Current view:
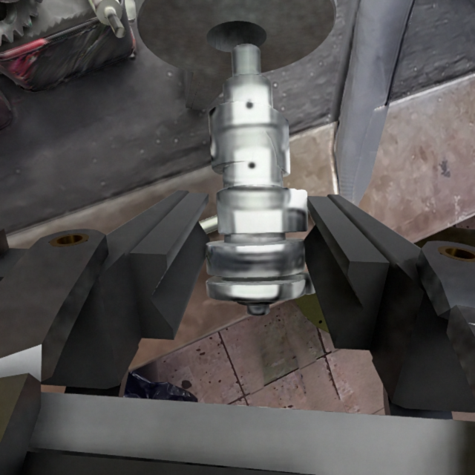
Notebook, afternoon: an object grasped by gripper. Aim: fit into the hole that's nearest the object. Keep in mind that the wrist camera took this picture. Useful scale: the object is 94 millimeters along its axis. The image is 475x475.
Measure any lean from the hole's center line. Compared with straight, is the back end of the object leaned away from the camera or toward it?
Toward the camera
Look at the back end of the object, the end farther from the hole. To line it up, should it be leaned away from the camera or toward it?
Away
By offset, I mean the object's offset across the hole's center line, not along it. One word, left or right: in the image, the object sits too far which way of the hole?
right
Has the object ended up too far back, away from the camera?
Yes
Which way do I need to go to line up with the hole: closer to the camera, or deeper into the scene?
Closer to the camera.
